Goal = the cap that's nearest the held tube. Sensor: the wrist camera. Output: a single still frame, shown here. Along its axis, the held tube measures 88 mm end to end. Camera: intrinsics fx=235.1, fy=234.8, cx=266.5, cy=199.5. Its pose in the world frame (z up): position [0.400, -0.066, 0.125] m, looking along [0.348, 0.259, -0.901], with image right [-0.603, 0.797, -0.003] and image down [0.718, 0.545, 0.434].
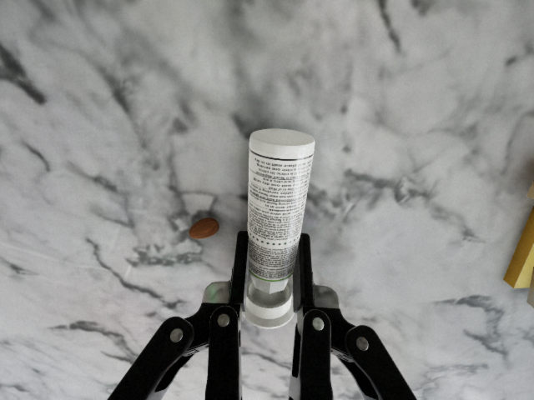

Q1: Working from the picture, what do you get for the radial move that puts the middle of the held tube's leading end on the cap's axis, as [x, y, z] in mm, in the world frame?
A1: [0.2, -0.4, 2.2]
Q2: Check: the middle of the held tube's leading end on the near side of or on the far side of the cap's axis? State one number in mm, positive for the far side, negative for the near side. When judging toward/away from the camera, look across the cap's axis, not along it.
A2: 2.2
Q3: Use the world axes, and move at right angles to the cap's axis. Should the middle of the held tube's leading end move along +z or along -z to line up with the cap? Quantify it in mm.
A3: 2.2 mm +z
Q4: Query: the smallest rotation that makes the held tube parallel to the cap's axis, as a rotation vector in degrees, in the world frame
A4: [3, -5, 2]
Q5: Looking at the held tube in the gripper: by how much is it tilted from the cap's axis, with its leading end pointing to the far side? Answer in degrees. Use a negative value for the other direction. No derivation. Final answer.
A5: 6
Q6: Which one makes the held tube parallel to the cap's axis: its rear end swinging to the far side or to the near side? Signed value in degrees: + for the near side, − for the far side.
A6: -6
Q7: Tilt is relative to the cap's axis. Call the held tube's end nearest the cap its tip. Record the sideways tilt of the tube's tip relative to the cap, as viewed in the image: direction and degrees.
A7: Left, 2°
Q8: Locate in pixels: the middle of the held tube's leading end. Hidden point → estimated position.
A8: (269, 278)
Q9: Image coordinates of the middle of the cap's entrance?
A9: (268, 289)
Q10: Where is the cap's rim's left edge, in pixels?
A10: (248, 288)
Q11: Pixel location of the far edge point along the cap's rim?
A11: (269, 275)
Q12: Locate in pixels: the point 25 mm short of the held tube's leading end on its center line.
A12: (272, 247)
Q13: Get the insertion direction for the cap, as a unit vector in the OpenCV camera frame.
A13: [-0.03, 0.92, 0.40]
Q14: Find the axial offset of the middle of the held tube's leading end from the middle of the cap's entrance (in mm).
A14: 7.2
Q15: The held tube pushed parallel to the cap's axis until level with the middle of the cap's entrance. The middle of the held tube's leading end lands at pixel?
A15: (269, 286)
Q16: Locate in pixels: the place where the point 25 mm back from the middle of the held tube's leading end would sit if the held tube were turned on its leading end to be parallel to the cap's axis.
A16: (271, 244)
